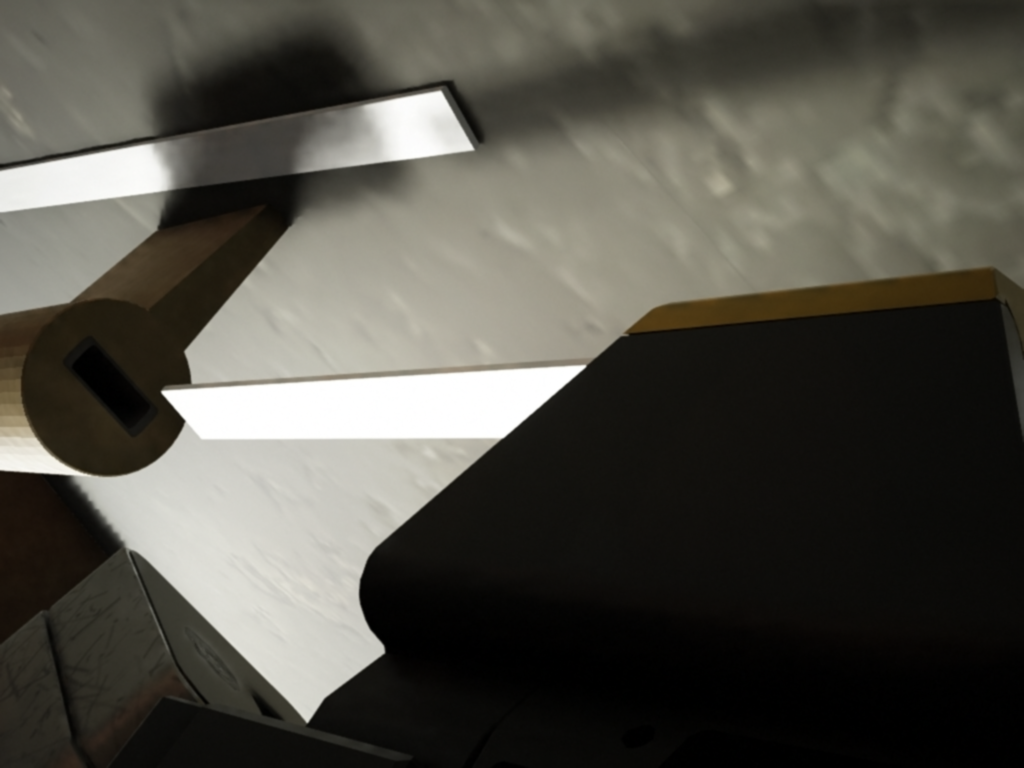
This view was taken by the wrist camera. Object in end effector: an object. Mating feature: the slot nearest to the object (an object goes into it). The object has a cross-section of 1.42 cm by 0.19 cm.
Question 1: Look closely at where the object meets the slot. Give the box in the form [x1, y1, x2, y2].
[20, 300, 290, 570]
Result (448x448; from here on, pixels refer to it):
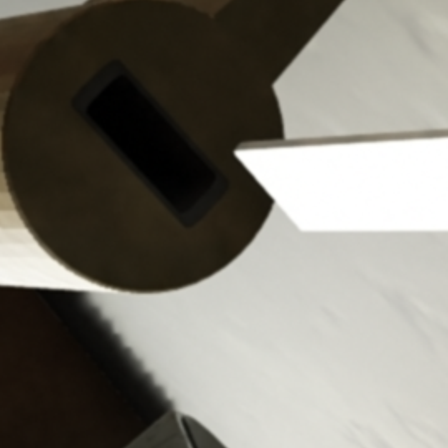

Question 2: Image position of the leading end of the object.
(273, 186)

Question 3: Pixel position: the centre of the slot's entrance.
(152, 144)

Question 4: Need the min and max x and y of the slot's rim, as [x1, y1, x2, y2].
[82, 71, 219, 216]

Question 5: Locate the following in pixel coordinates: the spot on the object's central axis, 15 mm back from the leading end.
(336, 184)

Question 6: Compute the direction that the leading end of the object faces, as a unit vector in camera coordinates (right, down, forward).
[-0.70, 0.03, 0.71]

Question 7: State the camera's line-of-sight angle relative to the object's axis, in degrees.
30

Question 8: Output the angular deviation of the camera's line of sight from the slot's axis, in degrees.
26

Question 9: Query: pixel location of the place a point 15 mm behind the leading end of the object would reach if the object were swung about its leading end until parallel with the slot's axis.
(334, 185)

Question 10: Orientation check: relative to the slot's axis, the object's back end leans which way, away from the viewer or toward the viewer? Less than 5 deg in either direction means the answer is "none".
none

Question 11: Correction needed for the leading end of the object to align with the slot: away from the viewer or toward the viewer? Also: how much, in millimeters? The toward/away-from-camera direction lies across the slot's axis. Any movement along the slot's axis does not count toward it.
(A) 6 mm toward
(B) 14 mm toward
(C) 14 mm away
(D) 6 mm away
A

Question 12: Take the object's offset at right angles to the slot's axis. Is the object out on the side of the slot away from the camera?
Yes

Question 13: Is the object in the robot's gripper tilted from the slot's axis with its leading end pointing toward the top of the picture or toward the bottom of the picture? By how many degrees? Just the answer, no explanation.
0 deg
